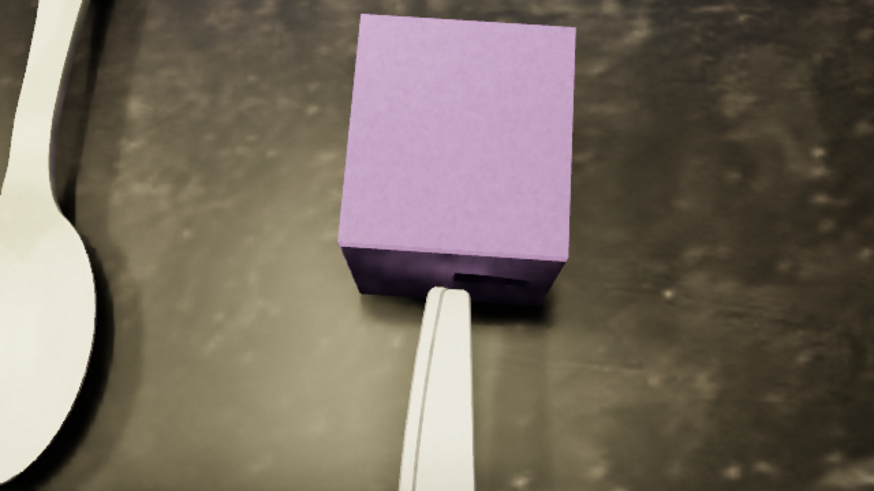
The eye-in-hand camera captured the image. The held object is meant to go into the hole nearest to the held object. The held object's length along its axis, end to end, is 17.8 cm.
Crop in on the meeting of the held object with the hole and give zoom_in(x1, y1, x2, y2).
zoom_in(270, 151, 610, 491)
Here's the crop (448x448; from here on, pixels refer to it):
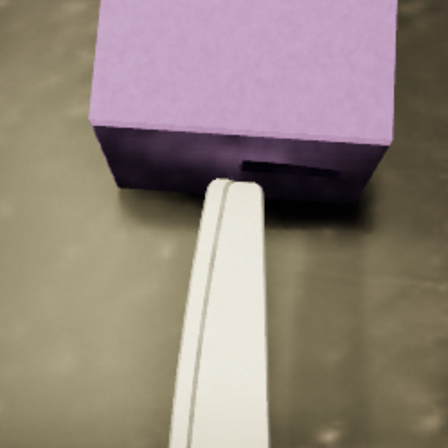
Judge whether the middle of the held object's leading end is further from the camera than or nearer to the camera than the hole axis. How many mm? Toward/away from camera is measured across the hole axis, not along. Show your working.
Leading end at (235, 182), hole at (290, 169)
Gap along the axis ≈ 2.6 mm
Pushed straight in, it lands at (237, 163)
Its miss has a component of 2.9 px nearer to the camera
Scale that way ≈ 1.73 px/mm
Offset = 2.9 / 1.73 = 1.7 mm
Answer: 1.7 mm nearer
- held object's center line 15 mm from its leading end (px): (227, 300)
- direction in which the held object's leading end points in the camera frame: [0.07, -0.96, 0.26]
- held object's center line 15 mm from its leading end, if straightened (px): (227, 301)
